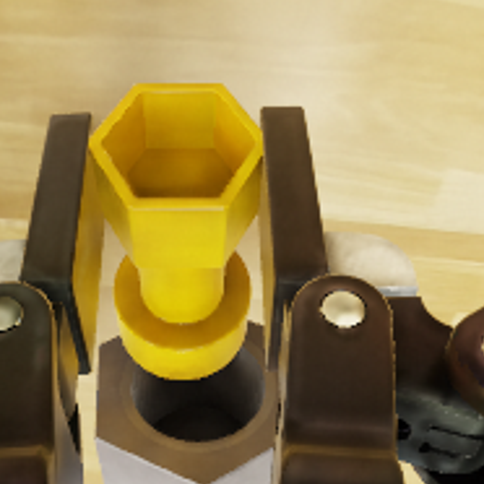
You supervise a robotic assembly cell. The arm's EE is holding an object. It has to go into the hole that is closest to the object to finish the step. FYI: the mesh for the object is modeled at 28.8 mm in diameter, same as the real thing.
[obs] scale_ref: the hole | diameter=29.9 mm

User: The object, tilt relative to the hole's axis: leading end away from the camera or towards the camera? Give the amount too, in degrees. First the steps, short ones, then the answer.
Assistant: Leading end at (183, 321)
50 mm back along its center line: (180, 196)
If it were straight, that would be at (177, 141)
The difference has a component of 47.1 px towards the camera
At about 3.52 px/mm, that's 47.1 / 3.52 = 13.4 mm
Its tail end leans asin(13.4 / 50) = 16° that way, so its leading end points away from the camera
Answer: 16° away
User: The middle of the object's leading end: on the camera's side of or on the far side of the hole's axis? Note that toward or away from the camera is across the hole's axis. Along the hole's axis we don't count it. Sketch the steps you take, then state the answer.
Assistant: Leading end at (183, 321), hole at (198, 385)
Gap along the axis ≈ 7.3 mm
Pushed straight in, it lands at (183, 341)
Its miss has a component of 43.6 px away from the camera
Scale that way ≈ 3.48 px/mm
Offset = 43.6 / 3.48 = 12.5 mm
Answer: far side
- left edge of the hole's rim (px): (131, 385)
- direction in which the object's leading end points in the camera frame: [0.06, 0.54, 0.84]
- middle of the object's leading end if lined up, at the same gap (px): (198, 365)
